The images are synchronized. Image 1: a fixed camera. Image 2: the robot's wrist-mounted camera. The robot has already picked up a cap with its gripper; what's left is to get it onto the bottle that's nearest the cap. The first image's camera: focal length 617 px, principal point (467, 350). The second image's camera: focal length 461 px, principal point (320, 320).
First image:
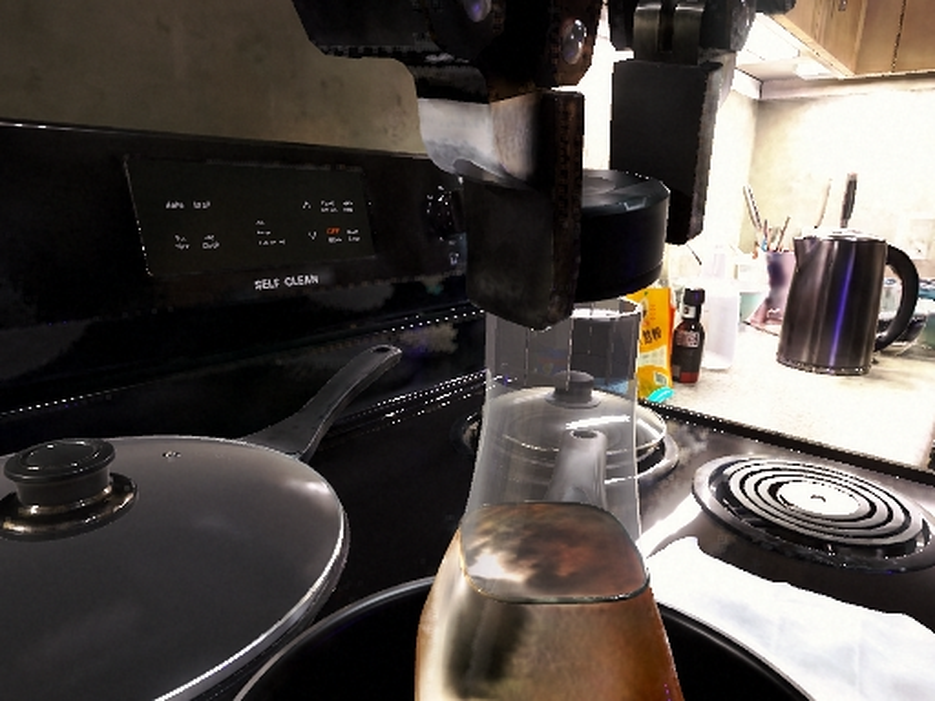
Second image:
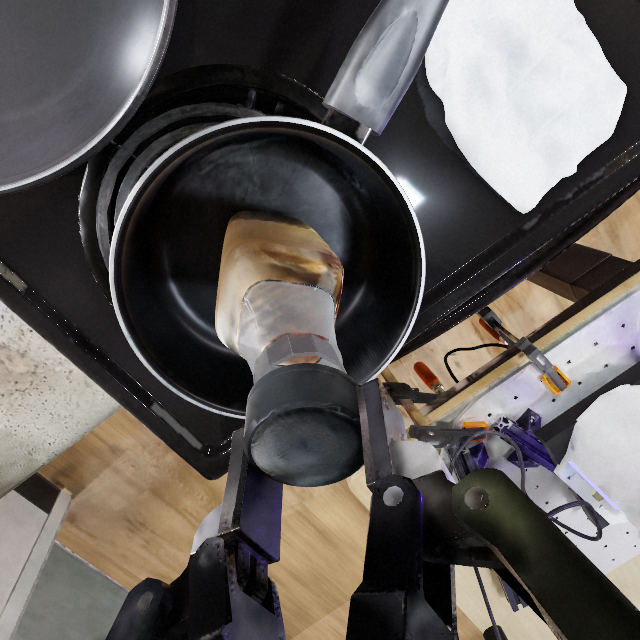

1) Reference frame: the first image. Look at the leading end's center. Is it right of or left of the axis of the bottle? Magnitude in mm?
0 mm
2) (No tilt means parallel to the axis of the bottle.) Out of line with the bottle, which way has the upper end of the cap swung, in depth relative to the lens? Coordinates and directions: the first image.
Toward the lens
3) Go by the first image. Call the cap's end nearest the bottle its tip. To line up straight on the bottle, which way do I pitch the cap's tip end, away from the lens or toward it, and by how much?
Toward the lens, 13°
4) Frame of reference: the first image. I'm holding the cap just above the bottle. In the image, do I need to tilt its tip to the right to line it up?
No
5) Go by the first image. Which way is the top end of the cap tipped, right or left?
It's tipped left.
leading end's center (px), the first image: (567, 274)
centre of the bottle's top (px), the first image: (564, 302)
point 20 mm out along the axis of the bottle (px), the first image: (570, 210)
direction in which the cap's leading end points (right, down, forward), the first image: [0.05, 0.88, 0.46]
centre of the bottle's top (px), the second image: (303, 395)
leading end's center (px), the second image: (306, 405)
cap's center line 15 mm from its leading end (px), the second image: (307, 439)
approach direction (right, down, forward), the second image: [-0.17, -0.37, 0.91]
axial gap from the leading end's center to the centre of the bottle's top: 6 mm
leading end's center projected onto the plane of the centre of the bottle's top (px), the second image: (304, 396)
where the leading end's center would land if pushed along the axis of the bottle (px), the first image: (565, 302)
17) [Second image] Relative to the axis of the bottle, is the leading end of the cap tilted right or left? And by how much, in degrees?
right, 9°
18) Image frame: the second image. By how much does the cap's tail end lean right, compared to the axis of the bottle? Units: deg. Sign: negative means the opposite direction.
-9
